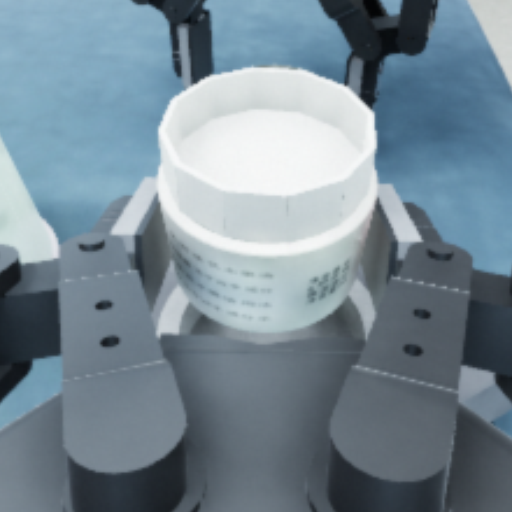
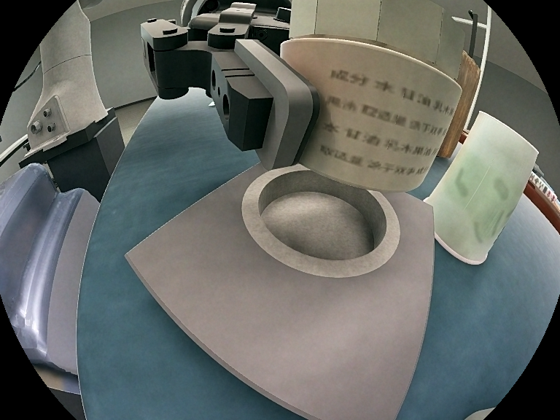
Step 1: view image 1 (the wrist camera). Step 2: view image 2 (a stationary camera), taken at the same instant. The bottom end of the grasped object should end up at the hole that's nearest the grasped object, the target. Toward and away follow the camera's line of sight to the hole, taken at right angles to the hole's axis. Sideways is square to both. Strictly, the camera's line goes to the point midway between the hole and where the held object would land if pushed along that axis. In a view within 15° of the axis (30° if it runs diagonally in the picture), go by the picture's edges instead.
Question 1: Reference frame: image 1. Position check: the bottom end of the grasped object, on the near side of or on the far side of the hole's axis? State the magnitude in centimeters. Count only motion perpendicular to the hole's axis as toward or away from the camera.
far side, 0.4 cm

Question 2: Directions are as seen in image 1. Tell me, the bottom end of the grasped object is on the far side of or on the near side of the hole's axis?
far side

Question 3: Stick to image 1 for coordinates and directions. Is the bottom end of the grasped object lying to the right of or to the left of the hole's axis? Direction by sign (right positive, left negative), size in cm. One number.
-0.2

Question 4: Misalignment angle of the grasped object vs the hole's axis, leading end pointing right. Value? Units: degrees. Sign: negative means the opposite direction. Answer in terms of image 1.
0.2

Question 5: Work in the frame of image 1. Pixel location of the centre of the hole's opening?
(272, 329)

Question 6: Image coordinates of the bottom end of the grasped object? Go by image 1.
(266, 257)

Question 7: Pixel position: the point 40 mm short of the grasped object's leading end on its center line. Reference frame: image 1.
(268, 137)

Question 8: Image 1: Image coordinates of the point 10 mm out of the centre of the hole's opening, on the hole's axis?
(272, 308)

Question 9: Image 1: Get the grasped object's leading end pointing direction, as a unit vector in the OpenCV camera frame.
[-0.01, 0.78, 0.63]

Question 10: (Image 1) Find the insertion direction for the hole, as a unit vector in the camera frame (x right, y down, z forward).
[-0.01, 0.78, 0.62]

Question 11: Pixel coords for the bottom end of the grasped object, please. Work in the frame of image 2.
(353, 149)

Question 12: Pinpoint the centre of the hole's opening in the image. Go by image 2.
(325, 204)

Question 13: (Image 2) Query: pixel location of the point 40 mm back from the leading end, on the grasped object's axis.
(377, 27)

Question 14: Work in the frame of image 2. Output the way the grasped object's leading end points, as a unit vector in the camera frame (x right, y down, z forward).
[-0.07, 0.75, 0.66]

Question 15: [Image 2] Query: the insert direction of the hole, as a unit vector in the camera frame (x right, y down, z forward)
[-0.07, 0.74, 0.67]

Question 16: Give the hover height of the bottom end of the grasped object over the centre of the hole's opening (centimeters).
2.6 cm

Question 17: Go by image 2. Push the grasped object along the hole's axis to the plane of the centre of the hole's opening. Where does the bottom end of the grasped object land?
(335, 209)

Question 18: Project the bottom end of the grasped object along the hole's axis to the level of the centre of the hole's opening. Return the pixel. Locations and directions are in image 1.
(264, 317)
